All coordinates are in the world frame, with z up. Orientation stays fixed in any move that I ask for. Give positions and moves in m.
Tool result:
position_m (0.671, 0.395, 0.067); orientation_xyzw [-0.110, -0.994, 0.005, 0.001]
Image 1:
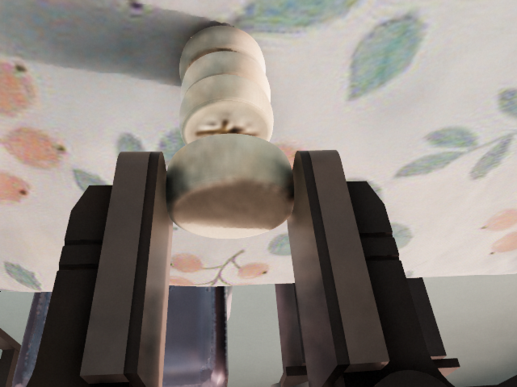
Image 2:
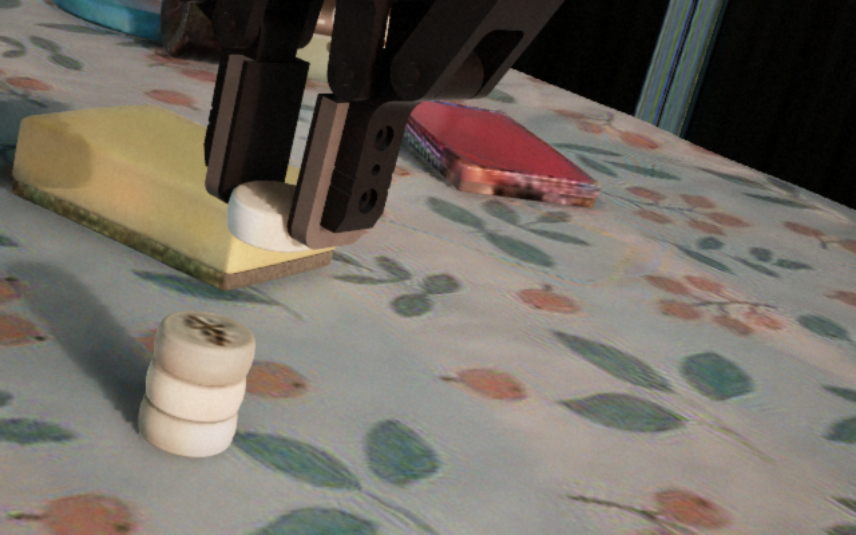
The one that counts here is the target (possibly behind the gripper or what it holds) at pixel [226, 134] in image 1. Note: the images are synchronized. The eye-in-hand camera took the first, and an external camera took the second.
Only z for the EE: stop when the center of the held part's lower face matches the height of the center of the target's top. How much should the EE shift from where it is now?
(0.000, 0.000, -0.024)
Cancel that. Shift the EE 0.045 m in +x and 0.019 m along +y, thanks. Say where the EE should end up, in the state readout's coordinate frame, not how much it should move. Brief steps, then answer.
Now at (0.671, 0.395, 0.067)
Move by (0.045, 0.019, 0.000)
x: 0.671 + 0.045 = 0.716
y: 0.395 + 0.019 = 0.414
z: 0.067 + 0.000 = 0.067
Answer: (0.716, 0.414, 0.067)
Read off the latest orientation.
[-0.110, -0.994, 0.005, 0.001]
